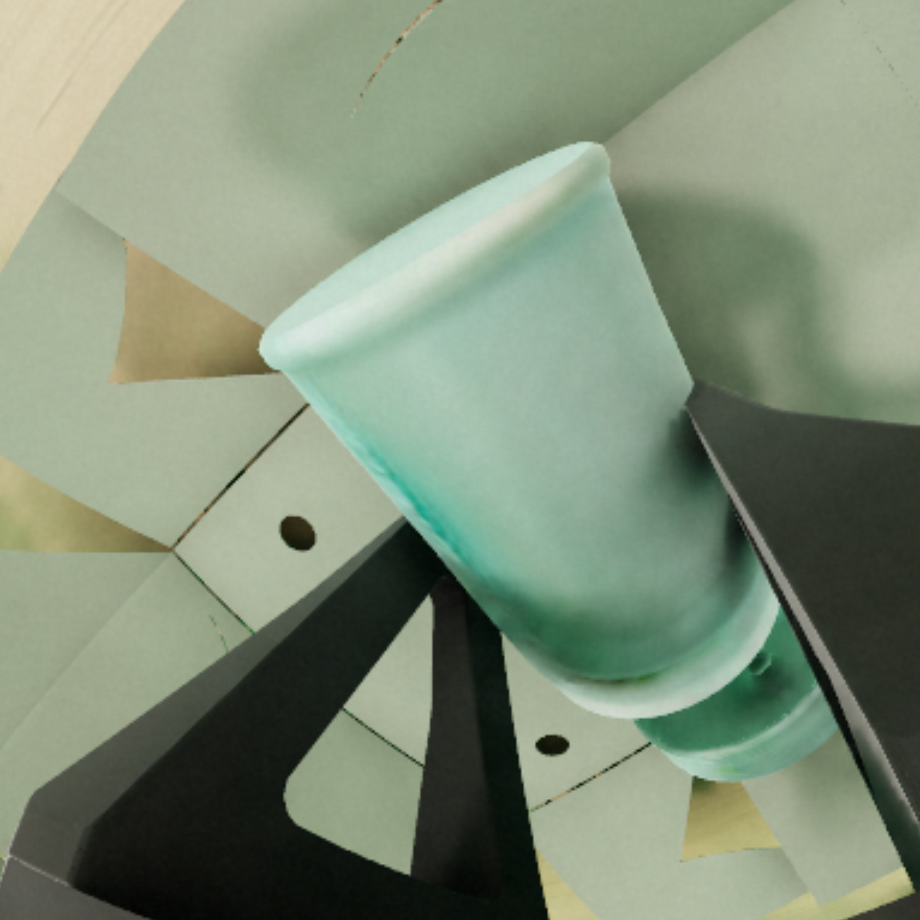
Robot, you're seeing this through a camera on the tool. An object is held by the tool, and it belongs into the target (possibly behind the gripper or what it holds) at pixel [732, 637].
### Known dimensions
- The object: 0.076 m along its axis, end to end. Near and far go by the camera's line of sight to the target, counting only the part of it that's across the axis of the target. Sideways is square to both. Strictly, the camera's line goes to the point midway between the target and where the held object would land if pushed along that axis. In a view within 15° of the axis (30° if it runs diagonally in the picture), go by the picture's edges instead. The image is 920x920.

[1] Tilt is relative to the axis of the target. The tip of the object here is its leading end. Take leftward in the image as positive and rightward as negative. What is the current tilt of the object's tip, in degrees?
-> 8°
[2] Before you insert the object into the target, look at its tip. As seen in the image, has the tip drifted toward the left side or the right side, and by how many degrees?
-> The left side, 8 degrees
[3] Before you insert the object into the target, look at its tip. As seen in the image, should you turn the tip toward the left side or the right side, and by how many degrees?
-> The right side, 8 degrees
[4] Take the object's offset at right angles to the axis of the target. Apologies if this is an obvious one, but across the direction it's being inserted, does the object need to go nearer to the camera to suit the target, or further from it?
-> nearer
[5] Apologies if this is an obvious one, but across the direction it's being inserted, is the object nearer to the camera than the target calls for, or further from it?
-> further
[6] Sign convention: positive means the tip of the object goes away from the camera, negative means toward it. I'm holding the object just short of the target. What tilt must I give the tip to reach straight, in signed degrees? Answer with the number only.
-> -14
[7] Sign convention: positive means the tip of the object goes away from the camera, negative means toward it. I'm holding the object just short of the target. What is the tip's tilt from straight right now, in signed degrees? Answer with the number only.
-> 14
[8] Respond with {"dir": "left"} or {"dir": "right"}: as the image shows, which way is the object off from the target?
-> {"dir": "left"}
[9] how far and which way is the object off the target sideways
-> 5 mm left
